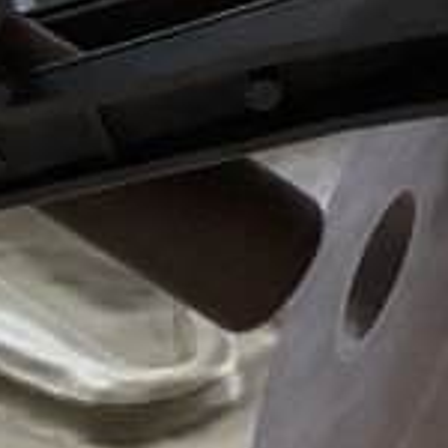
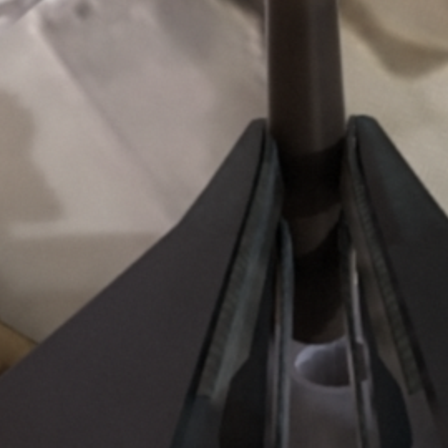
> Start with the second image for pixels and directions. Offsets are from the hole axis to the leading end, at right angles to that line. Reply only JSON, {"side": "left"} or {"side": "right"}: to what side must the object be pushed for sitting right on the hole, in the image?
{"side": "right"}

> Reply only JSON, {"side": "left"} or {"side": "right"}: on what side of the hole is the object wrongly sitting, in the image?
{"side": "left"}

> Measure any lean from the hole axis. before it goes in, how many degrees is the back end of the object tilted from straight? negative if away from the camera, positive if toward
+12°

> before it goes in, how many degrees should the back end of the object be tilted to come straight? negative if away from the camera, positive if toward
-12°

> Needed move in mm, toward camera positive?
2 mm

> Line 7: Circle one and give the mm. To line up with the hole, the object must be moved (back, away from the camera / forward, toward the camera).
Forward, toward the camera, 2 mm
